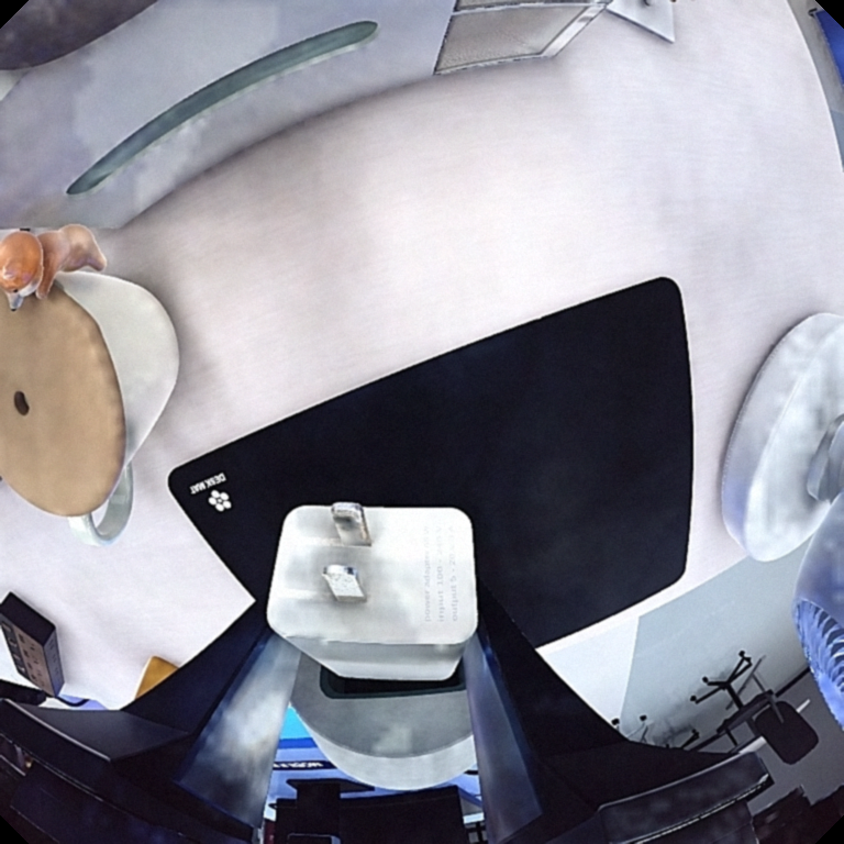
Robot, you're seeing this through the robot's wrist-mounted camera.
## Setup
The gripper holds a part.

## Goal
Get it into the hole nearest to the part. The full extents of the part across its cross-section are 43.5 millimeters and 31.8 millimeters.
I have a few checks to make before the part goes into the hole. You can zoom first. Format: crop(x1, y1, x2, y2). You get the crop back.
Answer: crop(150, 370, 560, 780)
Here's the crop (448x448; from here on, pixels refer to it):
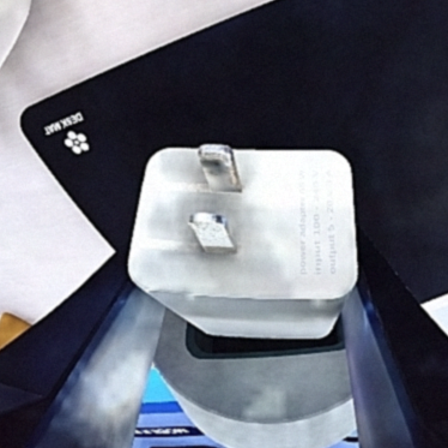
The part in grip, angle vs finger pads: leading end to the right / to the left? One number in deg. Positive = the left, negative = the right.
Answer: -1.1
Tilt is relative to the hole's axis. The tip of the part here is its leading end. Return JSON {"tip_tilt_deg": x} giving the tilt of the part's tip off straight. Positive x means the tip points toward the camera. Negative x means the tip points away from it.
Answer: {"tip_tilt_deg": -23.2}
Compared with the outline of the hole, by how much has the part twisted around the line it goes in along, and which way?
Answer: Clockwise, 5.8°.
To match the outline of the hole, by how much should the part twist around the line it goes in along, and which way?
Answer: Anticlockwise, 5.8°.
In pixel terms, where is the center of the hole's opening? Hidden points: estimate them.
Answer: [269, 303]
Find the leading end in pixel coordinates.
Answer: [266, 291]
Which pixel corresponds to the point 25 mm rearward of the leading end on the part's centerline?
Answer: [260, 273]
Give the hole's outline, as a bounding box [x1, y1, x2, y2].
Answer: [193, 256, 351, 353]
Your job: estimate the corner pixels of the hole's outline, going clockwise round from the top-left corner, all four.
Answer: [200, 265], [333, 256], [351, 342], [193, 353]
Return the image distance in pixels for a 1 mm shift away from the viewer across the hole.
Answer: 2.3
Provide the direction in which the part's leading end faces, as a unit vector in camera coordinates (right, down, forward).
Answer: [0.01, 0.69, 0.73]
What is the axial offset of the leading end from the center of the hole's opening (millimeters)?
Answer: 7
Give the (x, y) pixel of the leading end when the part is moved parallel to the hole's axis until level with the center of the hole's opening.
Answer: [268, 303]
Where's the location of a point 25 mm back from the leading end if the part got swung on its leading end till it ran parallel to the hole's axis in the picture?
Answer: [260, 242]
